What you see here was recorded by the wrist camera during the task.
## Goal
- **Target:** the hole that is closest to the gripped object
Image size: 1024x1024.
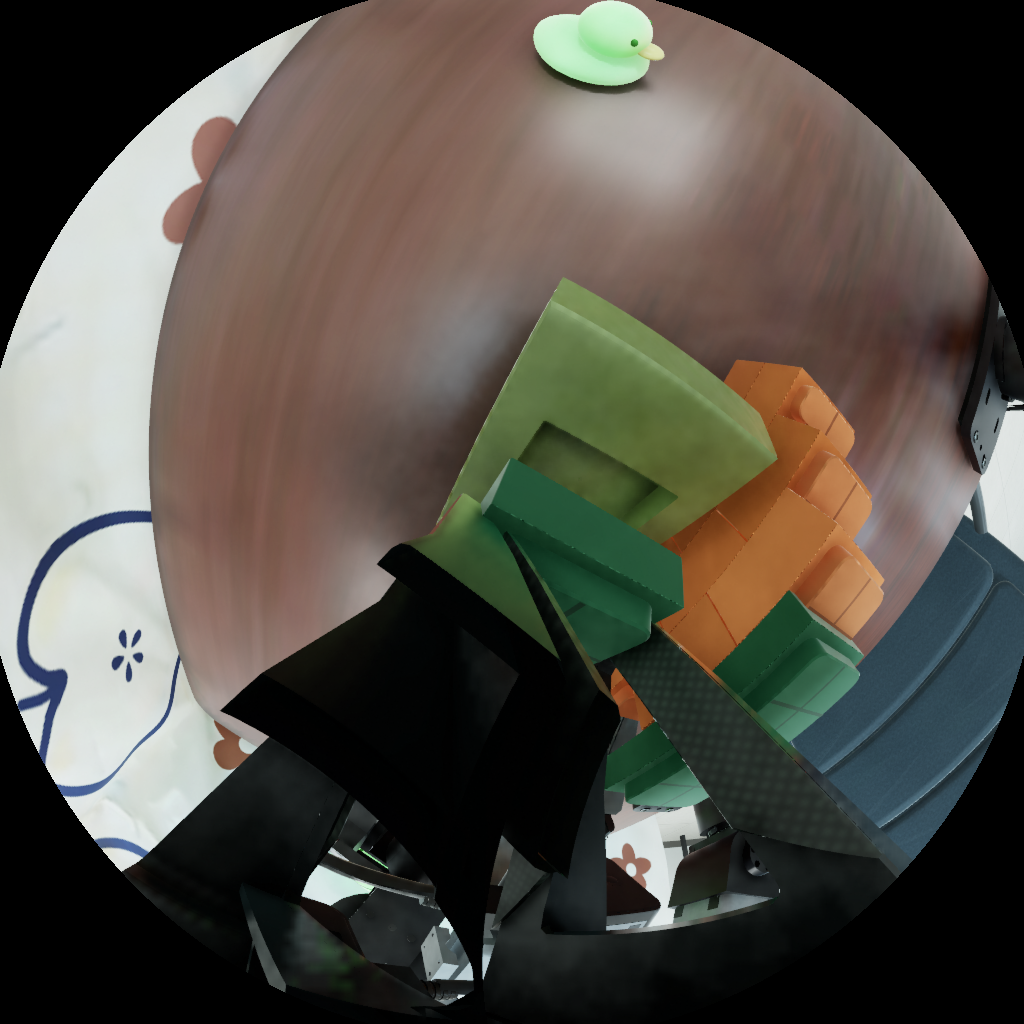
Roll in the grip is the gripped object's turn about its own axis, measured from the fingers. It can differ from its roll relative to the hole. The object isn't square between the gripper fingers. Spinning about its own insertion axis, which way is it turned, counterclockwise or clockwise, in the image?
counterclockwise
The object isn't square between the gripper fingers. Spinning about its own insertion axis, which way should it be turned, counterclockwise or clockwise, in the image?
clockwise
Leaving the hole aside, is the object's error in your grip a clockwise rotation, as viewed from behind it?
No
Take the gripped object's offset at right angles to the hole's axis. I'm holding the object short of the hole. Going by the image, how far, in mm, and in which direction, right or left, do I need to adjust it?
2 mm, right
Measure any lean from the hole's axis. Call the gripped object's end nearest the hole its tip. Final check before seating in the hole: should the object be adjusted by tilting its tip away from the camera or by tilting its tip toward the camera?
It should be adjusted by tilting its tip 6° toward the camera.
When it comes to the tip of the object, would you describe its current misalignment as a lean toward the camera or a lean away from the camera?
Away
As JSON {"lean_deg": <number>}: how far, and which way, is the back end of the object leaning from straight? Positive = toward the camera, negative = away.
{"lean_deg": 6}
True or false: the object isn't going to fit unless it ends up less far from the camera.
False
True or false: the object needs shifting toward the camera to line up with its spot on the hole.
False
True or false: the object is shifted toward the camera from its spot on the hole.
True
